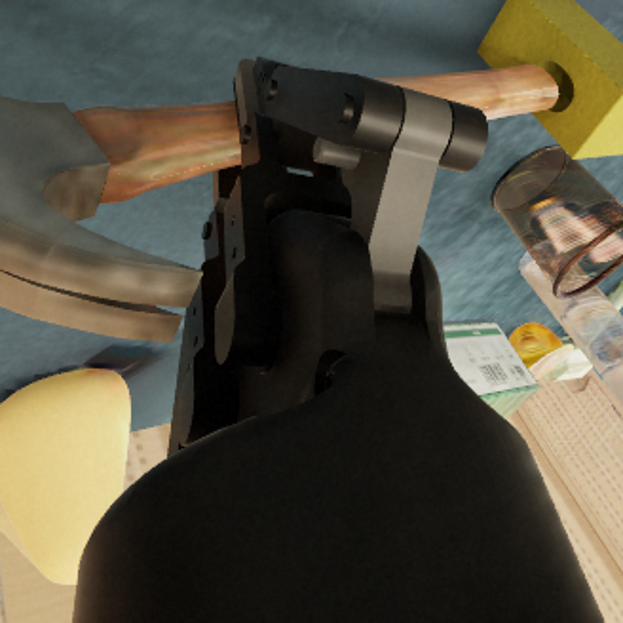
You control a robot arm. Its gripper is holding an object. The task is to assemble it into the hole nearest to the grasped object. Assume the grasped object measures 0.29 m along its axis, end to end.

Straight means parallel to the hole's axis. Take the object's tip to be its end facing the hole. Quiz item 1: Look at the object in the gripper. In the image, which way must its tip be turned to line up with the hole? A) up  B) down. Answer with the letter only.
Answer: B
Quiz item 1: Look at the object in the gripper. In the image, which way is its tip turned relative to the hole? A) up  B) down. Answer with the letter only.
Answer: A
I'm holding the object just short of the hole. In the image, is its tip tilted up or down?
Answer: Up
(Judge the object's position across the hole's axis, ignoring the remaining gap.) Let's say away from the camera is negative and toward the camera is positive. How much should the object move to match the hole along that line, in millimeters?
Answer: +4 mm
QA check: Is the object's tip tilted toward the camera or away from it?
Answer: The tip is tilted 14° away from the camera.
